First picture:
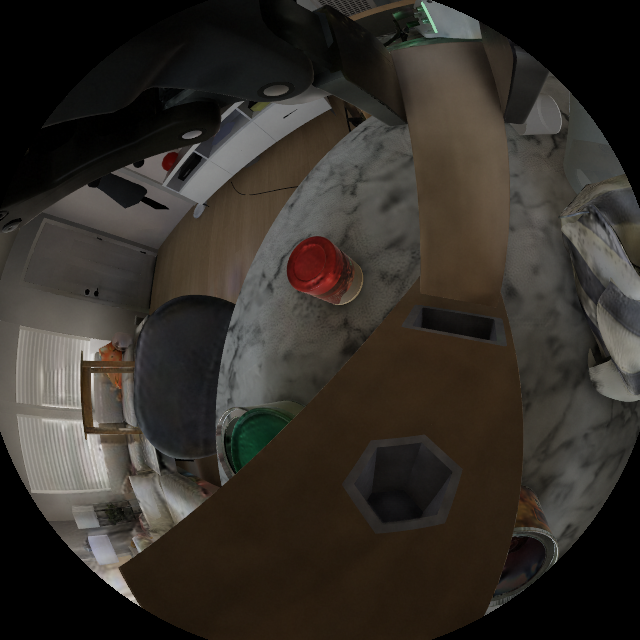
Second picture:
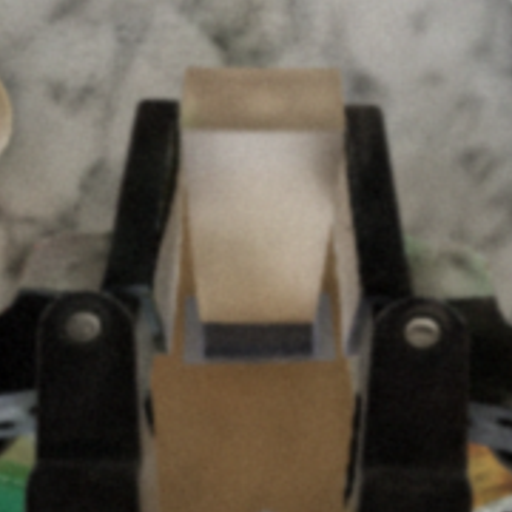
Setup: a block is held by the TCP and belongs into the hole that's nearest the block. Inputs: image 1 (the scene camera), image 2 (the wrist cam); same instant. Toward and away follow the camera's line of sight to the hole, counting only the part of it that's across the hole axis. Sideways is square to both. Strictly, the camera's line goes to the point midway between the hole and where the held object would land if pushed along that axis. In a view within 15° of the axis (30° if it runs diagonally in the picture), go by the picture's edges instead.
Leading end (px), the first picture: [460, 291]
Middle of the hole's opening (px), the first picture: [456, 322]
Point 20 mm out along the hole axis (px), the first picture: [462, 263]
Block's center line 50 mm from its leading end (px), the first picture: [457, 129]
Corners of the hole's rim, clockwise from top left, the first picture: [422, 307], [494, 319], [496, 341], [412, 325]
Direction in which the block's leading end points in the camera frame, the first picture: [0.18, 0.83, 0.53]
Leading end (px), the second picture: [257, 298]
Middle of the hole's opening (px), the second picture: [258, 328]
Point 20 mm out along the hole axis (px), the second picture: [257, 284]
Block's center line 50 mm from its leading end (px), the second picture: [259, 184]
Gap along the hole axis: 10.0 mm
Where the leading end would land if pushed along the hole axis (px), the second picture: [257, 319]
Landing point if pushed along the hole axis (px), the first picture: [457, 319]
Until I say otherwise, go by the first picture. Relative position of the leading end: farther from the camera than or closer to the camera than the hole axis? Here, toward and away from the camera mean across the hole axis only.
Farther
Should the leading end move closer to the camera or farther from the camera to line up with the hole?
Closer
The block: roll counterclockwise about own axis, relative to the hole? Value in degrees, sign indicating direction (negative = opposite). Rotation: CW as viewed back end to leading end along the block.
-2
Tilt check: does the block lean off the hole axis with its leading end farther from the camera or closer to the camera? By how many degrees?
Farther, 8°
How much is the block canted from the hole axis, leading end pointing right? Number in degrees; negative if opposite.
-1
